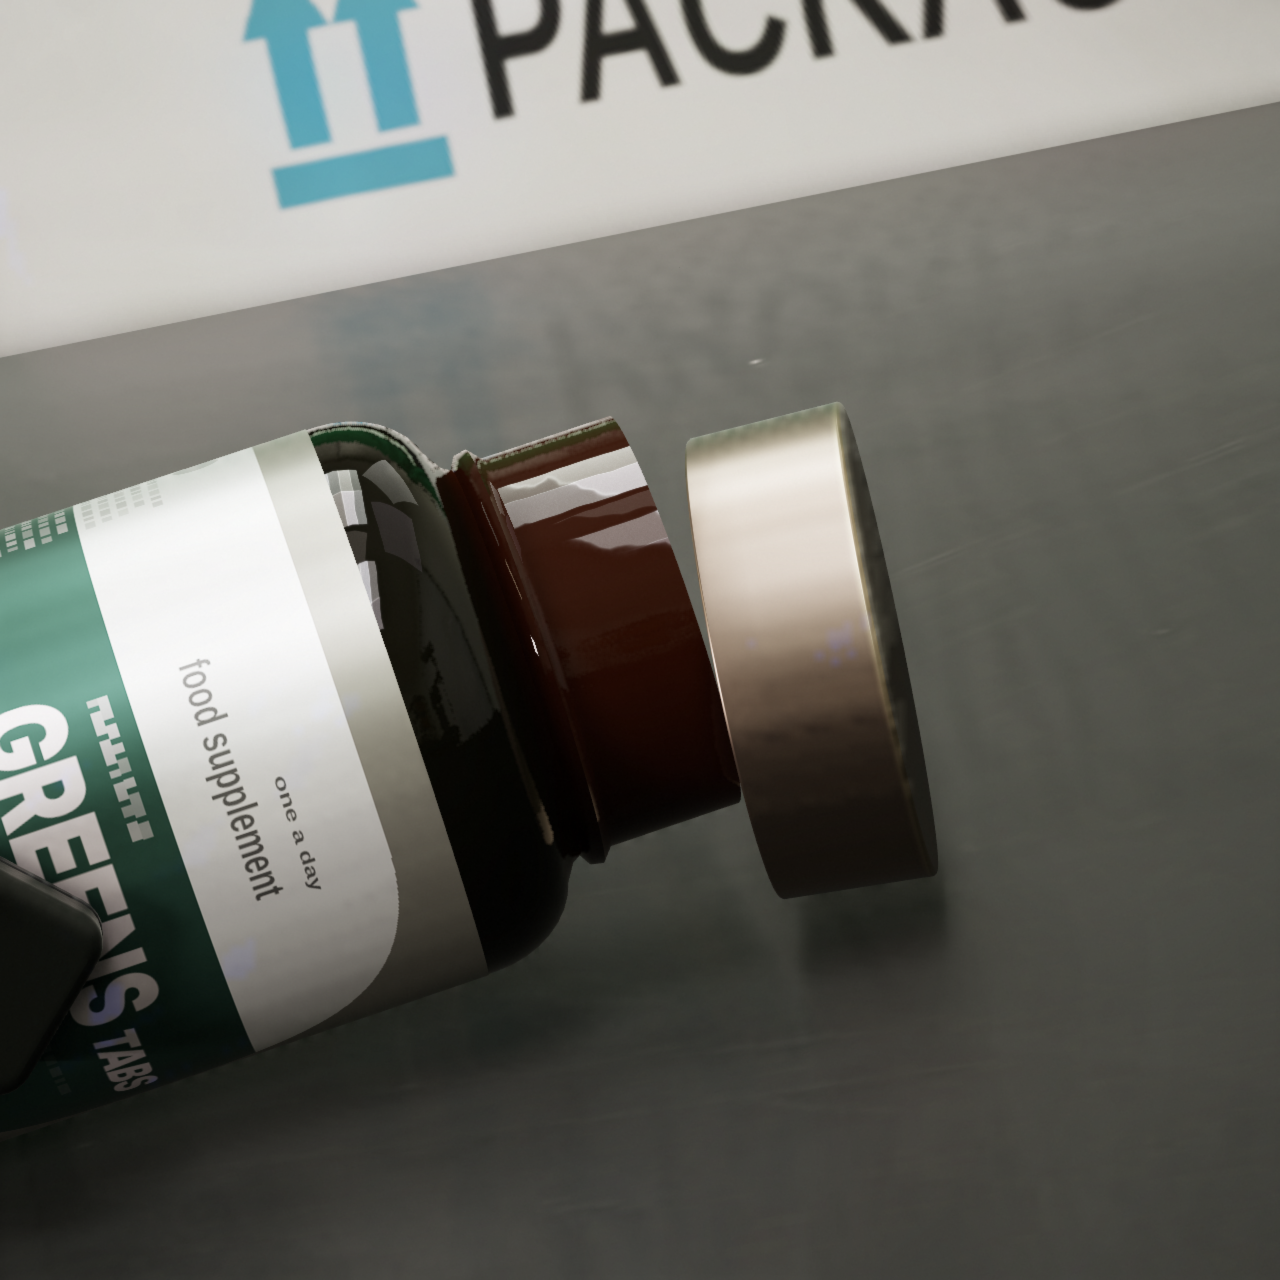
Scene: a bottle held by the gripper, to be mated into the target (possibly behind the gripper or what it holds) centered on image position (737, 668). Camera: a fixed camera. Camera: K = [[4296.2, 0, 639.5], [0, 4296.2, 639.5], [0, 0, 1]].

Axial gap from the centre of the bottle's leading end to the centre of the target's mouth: 5.5 mm
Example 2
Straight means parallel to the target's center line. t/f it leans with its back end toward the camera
true
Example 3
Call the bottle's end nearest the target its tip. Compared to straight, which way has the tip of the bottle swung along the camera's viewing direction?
Away from the camera
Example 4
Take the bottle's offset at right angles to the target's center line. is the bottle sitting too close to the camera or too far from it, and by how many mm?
too close to the camera, 3.5 mm
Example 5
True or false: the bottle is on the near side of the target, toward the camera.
True
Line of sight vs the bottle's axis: 85°
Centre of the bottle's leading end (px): (673, 609)
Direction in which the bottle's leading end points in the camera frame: [0.94, -0.32, 0.08]
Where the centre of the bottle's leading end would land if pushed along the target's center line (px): (720, 600)
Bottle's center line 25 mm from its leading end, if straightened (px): (455, 654)
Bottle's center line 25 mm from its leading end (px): (459, 681)
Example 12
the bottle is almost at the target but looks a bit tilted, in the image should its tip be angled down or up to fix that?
its tip should be angled down.
